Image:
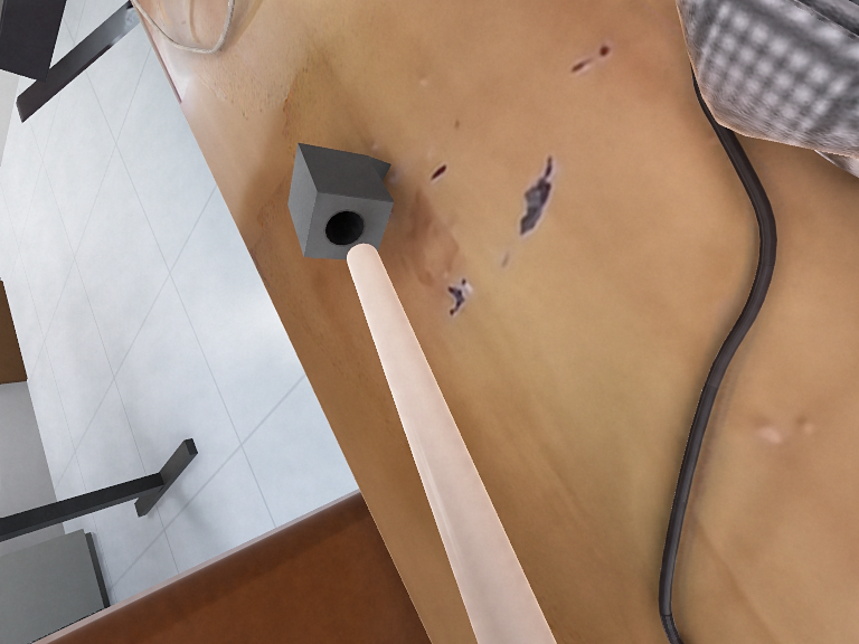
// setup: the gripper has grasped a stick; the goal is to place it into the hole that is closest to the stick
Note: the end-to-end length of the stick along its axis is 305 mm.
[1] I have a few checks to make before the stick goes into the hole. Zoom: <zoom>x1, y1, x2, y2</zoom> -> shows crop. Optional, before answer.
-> <zoom>260, 200, 440, 380</zoom>
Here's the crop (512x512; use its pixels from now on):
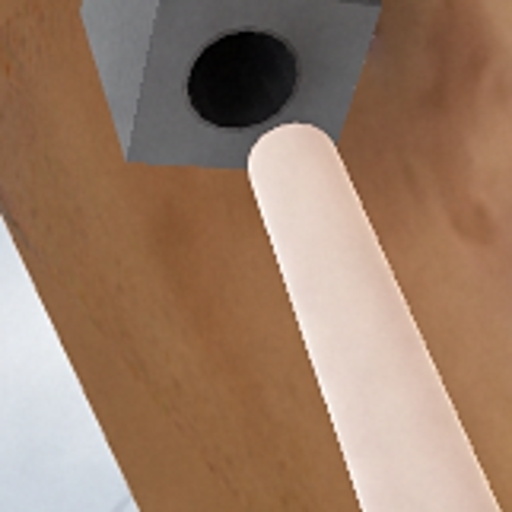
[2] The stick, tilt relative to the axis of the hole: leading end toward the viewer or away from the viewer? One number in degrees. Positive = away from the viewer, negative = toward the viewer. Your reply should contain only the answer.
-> 10
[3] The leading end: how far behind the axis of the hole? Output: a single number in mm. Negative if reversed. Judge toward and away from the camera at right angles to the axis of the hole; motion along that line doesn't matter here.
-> 2
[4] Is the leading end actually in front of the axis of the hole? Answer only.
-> No
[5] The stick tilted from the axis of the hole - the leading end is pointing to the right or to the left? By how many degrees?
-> 0°
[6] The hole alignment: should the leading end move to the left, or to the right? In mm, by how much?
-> Left, 2 mm
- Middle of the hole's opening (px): (242,81)
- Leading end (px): (292,163)
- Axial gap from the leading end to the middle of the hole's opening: 16 mm
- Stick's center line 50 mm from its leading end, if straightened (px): (432,478)
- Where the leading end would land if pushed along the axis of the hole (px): (260,90)
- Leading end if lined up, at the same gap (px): (274,155)
